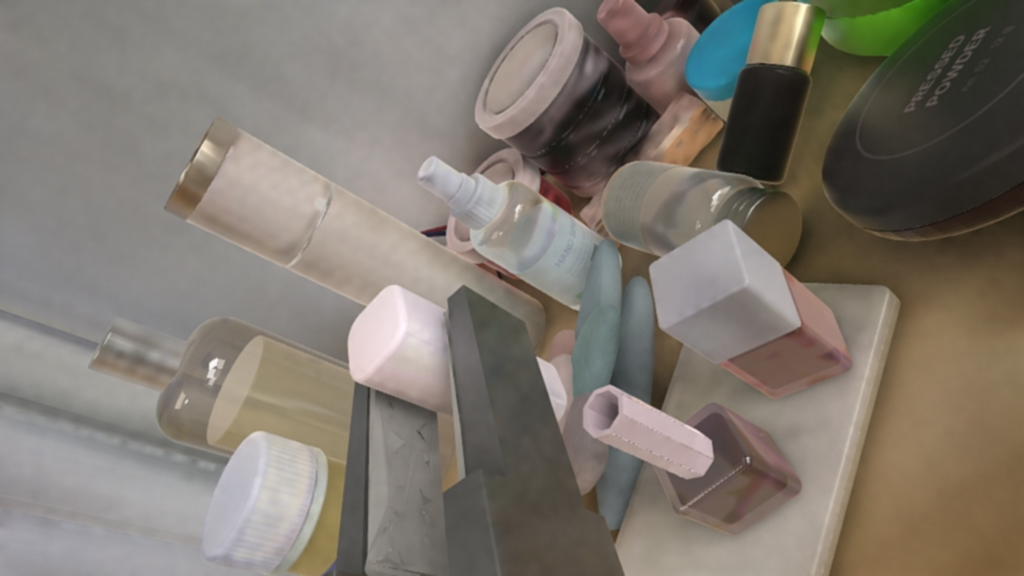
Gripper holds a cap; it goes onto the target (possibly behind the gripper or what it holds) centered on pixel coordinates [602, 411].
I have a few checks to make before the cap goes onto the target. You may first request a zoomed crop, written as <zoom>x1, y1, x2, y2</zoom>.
<zoom>210, 146, 640, 576</zoom>
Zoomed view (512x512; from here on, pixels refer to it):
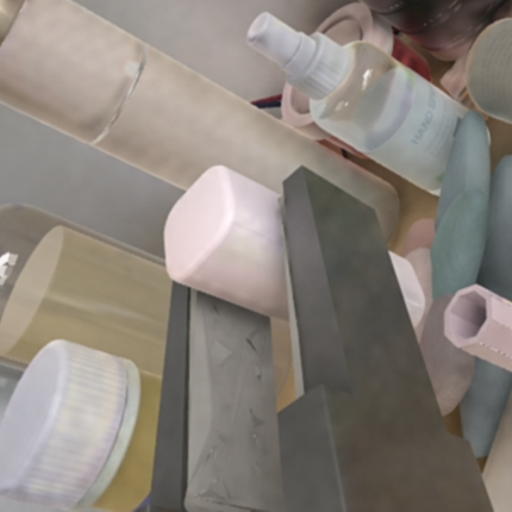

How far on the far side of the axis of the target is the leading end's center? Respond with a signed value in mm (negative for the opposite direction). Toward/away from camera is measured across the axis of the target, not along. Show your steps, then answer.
Leading end at (388, 306), target at (467, 315)
Gap along the axis ≈ 27.6 mm
Pushed straight on, it lands at (485, 350)
Its miss has a component of 30.4 px toward the camera
Scale that way ≈ 3.46 px/mm
Offset = 30.4 / 3.46 = 8.8 mm
=> -8.8

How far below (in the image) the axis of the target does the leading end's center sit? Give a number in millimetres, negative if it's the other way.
4.9

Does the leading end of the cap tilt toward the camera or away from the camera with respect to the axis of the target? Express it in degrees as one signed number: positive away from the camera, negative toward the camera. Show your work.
Leading end at (388, 306)
30 mm back along its center line: (263, 250)
If it were straight, that would be at (255, 246)
The difference has a component of 8.1 px toward the camera
At about 2.81 px/mm, that's 8.1 / 2.81 = 2.9 mm
Its rear end leans asin(2.9 / 30) = 6° that way, so its leading end points away from the camera
=> 6

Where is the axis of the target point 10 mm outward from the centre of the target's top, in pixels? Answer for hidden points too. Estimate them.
(435, 300)

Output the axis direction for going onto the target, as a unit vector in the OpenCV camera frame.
[0.74, 0.43, 0.52]

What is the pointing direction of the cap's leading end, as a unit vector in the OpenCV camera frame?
[0.69, 0.41, 0.59]

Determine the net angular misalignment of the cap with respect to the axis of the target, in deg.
5
